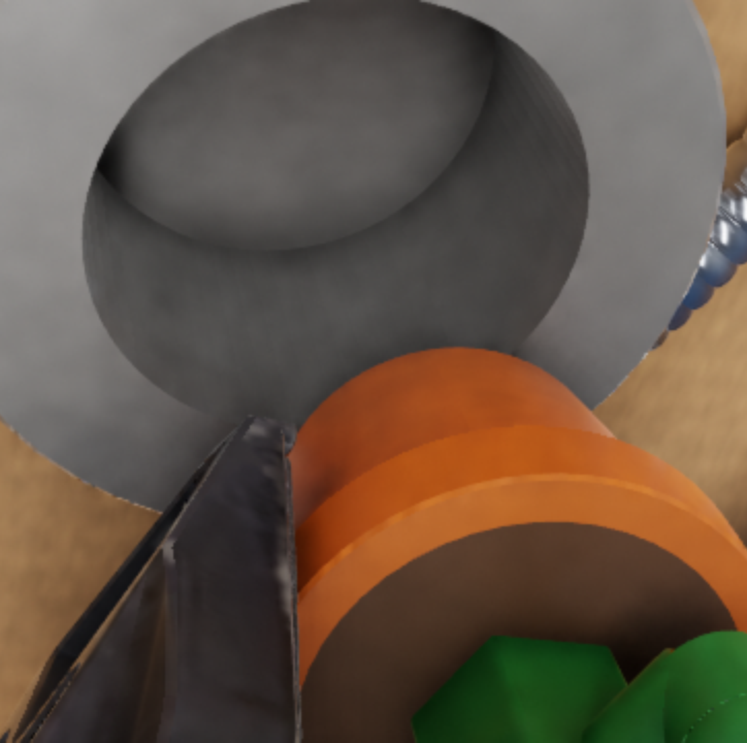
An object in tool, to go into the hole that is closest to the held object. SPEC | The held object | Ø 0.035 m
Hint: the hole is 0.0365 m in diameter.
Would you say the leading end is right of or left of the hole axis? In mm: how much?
Right, 0.4 mm
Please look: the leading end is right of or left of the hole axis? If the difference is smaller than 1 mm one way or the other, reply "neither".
neither
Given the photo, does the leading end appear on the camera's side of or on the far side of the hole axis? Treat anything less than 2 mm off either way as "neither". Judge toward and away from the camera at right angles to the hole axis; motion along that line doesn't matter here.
Far side
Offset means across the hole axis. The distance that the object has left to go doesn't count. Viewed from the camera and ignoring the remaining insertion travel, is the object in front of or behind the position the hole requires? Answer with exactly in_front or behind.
behind
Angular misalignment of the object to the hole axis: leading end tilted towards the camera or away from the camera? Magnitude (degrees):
Away, 15°
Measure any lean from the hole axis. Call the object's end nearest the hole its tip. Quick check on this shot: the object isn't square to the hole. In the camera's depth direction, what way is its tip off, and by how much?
Away from the camera, 15°
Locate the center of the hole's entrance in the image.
(344,236)
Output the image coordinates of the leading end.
(443,503)
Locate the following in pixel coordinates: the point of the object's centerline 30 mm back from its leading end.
(528,735)
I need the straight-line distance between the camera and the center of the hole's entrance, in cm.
10.8 cm
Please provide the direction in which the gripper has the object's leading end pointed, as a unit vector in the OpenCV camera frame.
[-0.16, -0.40, 0.90]
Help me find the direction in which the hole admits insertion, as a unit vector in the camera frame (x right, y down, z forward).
[-0.23, -0.61, 0.76]
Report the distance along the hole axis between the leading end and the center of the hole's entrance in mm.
4.3 mm
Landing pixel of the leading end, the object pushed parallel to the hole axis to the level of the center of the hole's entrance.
(431,467)
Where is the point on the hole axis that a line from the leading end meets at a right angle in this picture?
(355,270)
